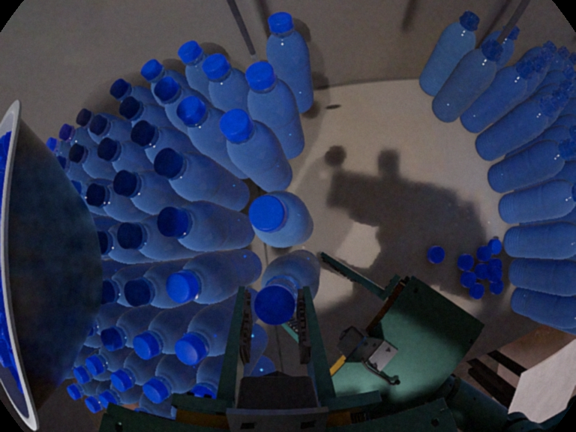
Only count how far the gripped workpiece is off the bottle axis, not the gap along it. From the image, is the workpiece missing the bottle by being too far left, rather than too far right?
Yes
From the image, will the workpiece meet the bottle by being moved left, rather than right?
No
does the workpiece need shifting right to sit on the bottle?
yes
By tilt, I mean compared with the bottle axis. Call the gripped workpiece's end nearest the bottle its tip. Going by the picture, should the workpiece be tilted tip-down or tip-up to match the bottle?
tip-up
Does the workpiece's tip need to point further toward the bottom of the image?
No
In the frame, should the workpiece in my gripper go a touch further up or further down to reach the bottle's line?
up
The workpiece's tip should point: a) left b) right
b
